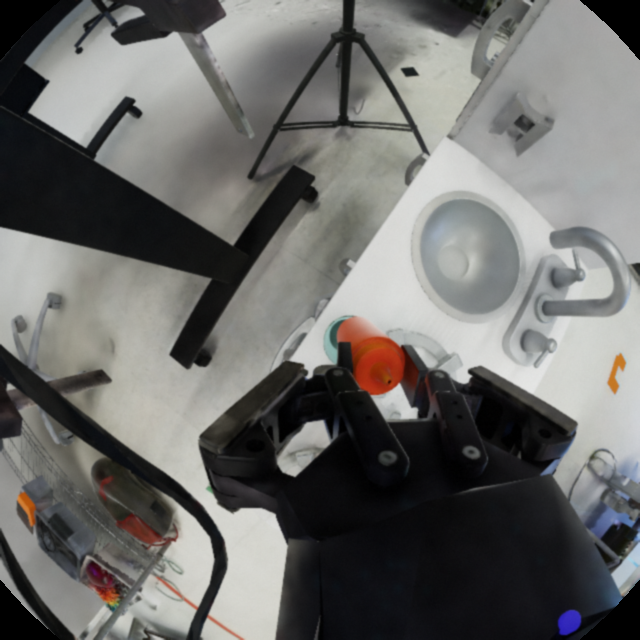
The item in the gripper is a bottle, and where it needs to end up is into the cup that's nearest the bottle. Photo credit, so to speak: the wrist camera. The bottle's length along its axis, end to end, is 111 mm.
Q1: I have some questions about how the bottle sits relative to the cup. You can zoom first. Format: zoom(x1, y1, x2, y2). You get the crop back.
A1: zoom(280, 280, 400, 400)
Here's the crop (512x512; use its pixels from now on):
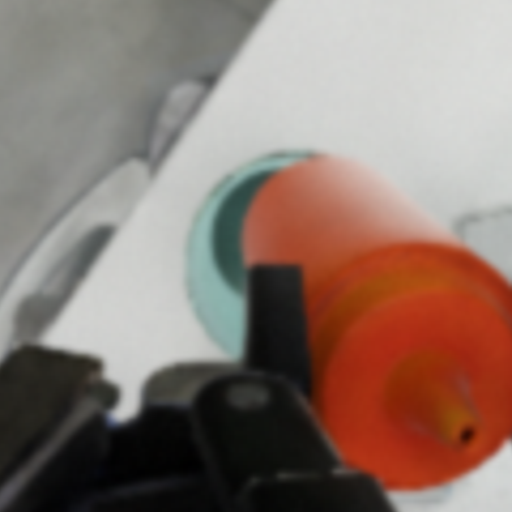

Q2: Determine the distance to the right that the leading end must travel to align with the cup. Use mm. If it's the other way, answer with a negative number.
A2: -5

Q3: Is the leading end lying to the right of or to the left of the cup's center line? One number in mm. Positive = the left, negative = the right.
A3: -5

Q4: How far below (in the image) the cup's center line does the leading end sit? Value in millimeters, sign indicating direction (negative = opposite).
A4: -6

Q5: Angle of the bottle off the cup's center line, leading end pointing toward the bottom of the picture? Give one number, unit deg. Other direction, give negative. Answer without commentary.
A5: -7

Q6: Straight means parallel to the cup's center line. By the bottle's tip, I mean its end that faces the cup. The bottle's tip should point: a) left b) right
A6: b

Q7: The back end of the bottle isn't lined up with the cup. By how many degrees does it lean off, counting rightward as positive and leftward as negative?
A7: +3°

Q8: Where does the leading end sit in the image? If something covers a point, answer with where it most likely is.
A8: x=326, y=239

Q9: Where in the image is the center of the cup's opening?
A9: x=299, y=266

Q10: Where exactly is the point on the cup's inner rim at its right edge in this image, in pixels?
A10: x=408, y=265

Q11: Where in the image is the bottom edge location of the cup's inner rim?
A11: x=298, y=374

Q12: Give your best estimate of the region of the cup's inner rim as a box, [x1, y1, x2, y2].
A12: [189, 157, 407, 373]

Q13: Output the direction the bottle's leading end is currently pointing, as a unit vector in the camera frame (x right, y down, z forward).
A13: [-0.02, -0.16, 0.99]

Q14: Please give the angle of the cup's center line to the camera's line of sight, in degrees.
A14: 7°

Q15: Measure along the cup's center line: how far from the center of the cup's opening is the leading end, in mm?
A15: Can't tell exactly from nearly end-on: roughly 0 to 12 mm. A look from the side would settle it.

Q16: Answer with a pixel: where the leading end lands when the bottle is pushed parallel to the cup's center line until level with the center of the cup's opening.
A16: x=324, y=237

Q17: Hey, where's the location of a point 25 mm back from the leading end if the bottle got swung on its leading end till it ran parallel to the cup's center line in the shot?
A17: x=339, y=251
